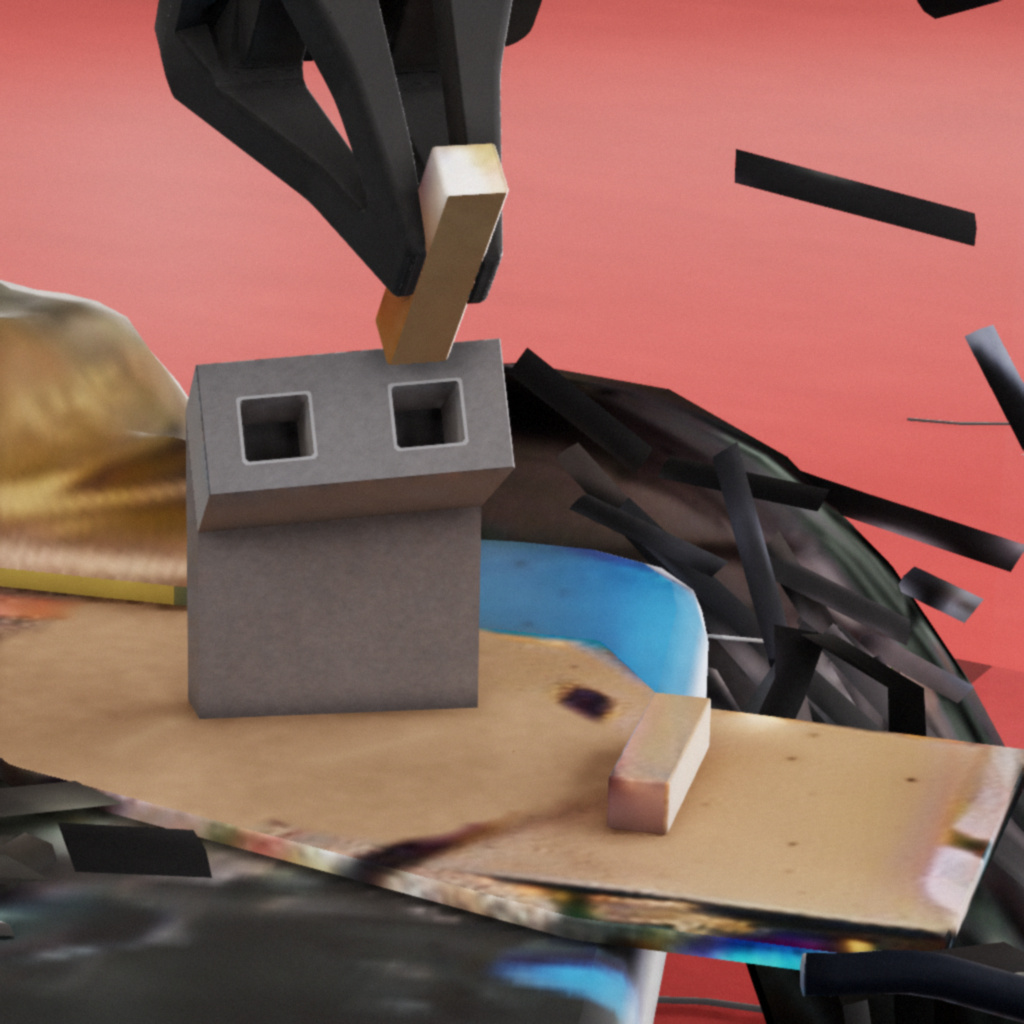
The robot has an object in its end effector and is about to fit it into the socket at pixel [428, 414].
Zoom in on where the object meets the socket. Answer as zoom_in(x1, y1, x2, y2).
zoom_in(280, 120, 620, 460)
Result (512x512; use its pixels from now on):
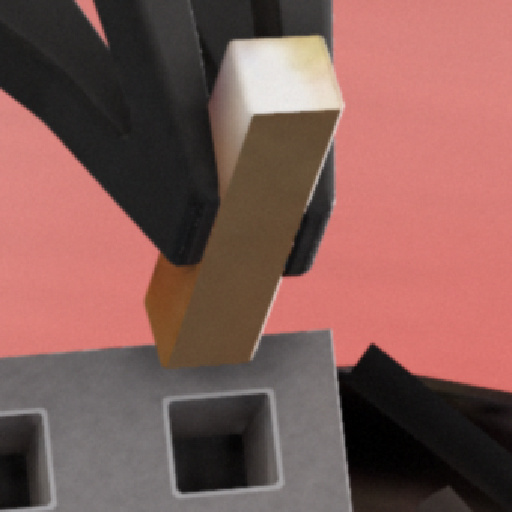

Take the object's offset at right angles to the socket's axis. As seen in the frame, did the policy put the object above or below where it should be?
Above

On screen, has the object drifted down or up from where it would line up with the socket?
Up

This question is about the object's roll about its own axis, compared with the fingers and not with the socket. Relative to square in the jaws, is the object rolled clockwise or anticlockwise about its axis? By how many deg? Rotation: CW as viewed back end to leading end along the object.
1.6 degrees clockwise

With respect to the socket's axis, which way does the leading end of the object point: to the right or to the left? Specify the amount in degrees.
6.4 degrees left

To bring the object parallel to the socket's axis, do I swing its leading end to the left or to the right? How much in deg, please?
6.4 degrees right

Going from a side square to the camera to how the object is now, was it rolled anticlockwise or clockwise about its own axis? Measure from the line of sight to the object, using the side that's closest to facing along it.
anticlockwise

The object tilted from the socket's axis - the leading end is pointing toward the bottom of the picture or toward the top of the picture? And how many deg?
25.4 degrees down

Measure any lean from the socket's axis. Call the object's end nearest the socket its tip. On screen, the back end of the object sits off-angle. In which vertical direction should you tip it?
Down

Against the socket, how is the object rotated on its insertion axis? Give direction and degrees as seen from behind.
Anticlockwise 3.3°

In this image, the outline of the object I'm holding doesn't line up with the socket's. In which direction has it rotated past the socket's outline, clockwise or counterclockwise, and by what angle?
Counterclockwise, 3.3°.

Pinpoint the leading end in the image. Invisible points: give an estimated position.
(196, 333)

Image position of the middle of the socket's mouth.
(223, 443)

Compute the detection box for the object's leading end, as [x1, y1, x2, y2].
[141, 294, 252, 372]

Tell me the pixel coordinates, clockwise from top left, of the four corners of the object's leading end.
(141, 301), (232, 294), (252, 365), (160, 372)

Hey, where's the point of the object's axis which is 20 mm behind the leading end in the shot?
(233, 229)

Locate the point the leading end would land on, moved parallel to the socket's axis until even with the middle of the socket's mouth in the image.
(192, 342)
